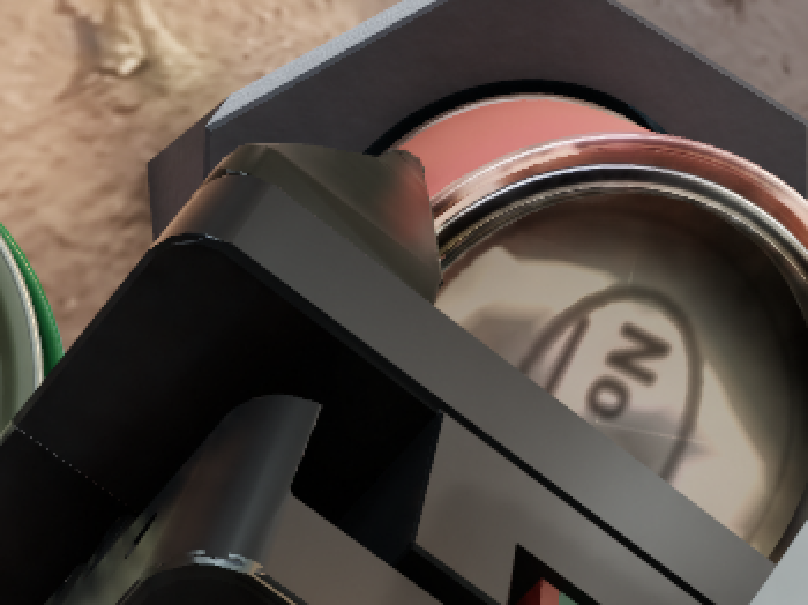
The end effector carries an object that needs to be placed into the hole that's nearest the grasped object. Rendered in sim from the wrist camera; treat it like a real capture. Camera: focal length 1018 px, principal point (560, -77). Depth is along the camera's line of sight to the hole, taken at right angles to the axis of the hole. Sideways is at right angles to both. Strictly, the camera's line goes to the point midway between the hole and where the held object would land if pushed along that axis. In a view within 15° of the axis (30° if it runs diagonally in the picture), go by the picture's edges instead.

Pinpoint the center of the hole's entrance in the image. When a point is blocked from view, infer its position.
(521, 303)

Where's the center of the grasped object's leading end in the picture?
(523, 310)

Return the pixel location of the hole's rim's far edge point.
(615, 498)

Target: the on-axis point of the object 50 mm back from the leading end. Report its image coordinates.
(580, 414)

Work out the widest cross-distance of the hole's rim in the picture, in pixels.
466 px

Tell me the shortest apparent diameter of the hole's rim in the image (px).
424 px

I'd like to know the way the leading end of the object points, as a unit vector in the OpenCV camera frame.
[-0.19, 0.08, 0.98]

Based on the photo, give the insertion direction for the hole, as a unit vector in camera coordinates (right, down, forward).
[-0.20, 0.02, 0.98]

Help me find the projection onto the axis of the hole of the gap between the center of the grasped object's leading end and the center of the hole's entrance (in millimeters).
4 mm

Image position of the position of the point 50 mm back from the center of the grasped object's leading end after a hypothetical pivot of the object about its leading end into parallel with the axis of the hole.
(584, 437)

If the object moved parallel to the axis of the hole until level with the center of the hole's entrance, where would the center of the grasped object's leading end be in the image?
(520, 302)

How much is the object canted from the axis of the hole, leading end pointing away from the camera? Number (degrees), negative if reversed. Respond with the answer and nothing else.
3
